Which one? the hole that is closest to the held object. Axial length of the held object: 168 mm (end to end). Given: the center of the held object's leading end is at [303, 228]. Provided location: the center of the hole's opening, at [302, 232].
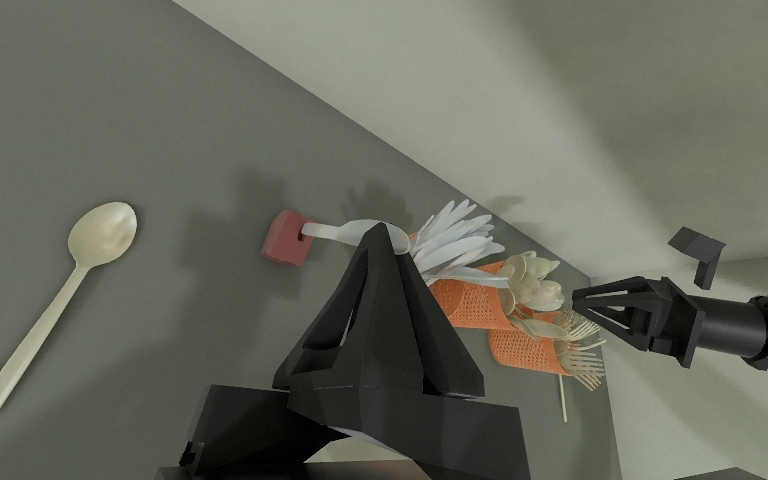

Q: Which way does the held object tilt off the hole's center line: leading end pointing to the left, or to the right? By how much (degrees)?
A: 0 degrees
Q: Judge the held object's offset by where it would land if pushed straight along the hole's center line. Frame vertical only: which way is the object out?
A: Toward the top
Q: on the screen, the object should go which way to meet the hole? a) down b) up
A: a
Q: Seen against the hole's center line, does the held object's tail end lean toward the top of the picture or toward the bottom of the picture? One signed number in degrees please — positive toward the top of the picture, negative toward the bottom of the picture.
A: 1
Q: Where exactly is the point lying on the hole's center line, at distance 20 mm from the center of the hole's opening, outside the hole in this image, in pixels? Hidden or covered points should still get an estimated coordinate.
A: [308, 234]
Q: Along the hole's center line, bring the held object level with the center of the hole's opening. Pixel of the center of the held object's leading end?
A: [303, 228]
